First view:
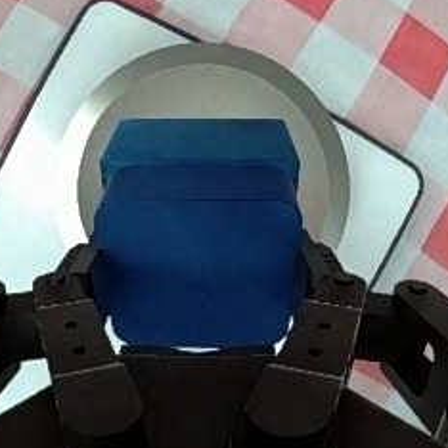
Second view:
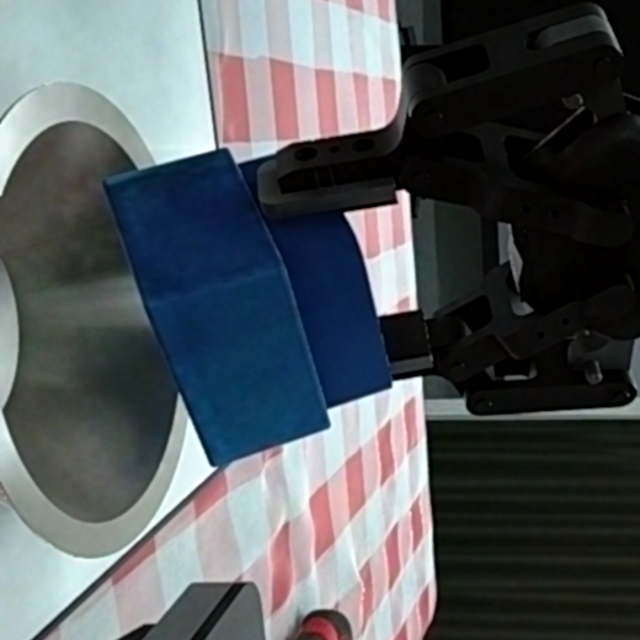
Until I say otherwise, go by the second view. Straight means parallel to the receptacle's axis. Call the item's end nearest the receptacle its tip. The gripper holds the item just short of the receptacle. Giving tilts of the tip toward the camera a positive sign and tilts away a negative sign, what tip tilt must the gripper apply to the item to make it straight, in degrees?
-22°
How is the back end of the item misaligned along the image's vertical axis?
Tilted up
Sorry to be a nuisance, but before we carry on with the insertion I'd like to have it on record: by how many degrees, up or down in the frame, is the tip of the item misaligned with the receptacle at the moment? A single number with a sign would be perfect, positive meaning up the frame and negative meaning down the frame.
-18°
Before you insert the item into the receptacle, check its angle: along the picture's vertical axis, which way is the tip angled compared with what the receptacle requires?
Down
